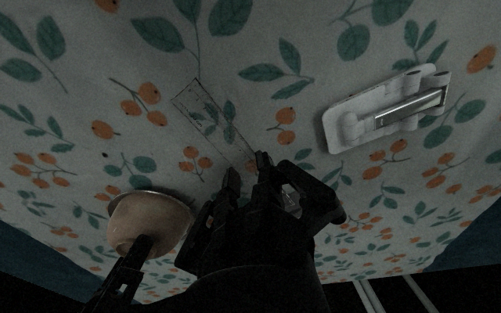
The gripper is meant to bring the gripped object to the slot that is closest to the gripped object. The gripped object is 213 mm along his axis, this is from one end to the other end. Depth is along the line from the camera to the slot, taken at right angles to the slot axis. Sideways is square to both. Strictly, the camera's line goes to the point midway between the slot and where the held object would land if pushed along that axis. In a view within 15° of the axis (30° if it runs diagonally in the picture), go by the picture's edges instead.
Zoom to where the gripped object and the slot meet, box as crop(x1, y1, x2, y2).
crop(240, 140, 350, 250)
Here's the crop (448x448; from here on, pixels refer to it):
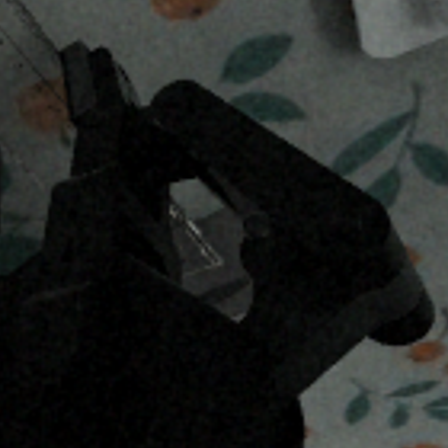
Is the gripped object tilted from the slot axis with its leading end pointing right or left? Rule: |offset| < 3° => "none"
none
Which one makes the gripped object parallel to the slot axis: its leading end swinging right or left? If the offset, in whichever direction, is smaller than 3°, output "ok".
ok
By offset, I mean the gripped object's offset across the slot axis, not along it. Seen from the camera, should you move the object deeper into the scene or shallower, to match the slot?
Shallower
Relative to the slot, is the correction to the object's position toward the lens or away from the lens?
Toward the lens
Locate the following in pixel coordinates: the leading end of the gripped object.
[180, 277]
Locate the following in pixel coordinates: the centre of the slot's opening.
[201, 302]
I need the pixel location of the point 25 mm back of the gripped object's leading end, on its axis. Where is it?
[150, 242]
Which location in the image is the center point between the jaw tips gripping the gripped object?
[29, 110]
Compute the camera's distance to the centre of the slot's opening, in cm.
25.1 cm
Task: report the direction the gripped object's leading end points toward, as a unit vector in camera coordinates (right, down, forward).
[0.56, 0.68, 0.47]
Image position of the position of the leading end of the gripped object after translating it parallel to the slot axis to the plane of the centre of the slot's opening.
[182, 279]
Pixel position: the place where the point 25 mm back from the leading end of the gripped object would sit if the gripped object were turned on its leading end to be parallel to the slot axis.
[150, 241]
